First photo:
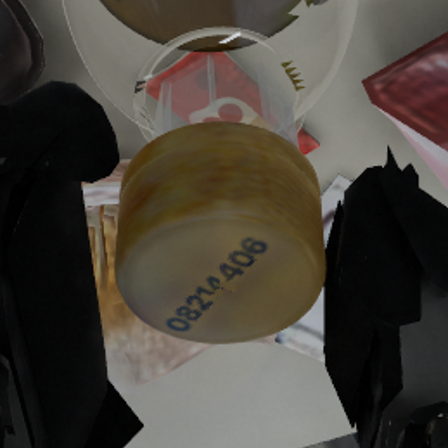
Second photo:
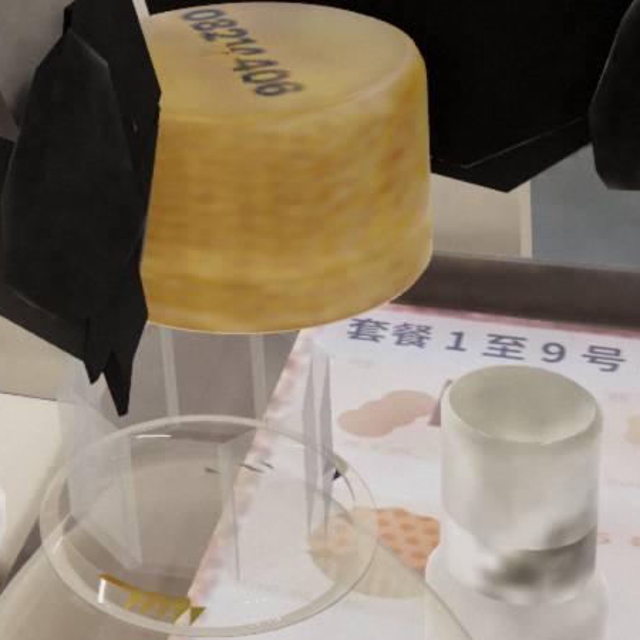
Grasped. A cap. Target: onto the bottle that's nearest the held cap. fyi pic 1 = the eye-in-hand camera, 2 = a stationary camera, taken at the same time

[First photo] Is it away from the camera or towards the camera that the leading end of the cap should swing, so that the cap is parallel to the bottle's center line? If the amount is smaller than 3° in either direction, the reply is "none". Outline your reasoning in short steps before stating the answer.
If it were straight, the cap would be seen about 42° from end-on
It's seen about 44° from end-on
Its rear end leans 44 - 42 = 2° away from the camera, so its leading end points towards the camera
So: none
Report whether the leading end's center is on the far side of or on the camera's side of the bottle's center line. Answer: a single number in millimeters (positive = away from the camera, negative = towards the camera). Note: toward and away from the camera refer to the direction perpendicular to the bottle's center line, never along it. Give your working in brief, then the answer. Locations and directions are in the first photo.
The first photo: leading end at (220, 196), bottle at (226, 163)
The second photo: leading end at (242, 248), bottle at (192, 372)
Let g be the gap along the axis, d the offset away from the first photo's camera, and s the offset to the right in the first photo
s ≈ -1.2 mm
In the first photo it looks 4.8 mm out along the axis: 0.64 g + 0.77 d + 0.01 s = 4.8
In the second photo it looks 4.7 mm across the axis (right is positive): -0.75 d - 0.66 s = 4.7
Solving: g = 13.8 mm, d = -5.2 mm
So: -5.2
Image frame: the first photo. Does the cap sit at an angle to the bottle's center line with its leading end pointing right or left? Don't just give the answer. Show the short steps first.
Leading end at (220, 196)
10 mm back along its center line: (221, 246)
If it were straight, that would be at (223, 244)
The difference has a component of 2.7 px left
At about 7.21 px/mm, that's 2.7 / 7.21 = 0.4 mm
Its rear end leans asin(0.4 / 10) = 2° that way, so its leading end points right
So: right
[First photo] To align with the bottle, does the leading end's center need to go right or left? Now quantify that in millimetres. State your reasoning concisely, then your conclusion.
Leading end at (220, 196), bottle at (226, 163)
Gap along the axis ≈ 13.6 mm
Pushed straight on, it lands at (217, 138)
Its miss has a component of 7.8 px left
Scale that way ≈ 6.28 px/mm
Offset = 7.8 / 6.28 = 1.2 mm
So: 1.2 mm right
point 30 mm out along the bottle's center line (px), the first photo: (236, 303)
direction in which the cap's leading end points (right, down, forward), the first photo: [-0.04, -0.74, 0.67]
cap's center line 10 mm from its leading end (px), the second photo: (236, 137)
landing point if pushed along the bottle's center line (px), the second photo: (250, 387)
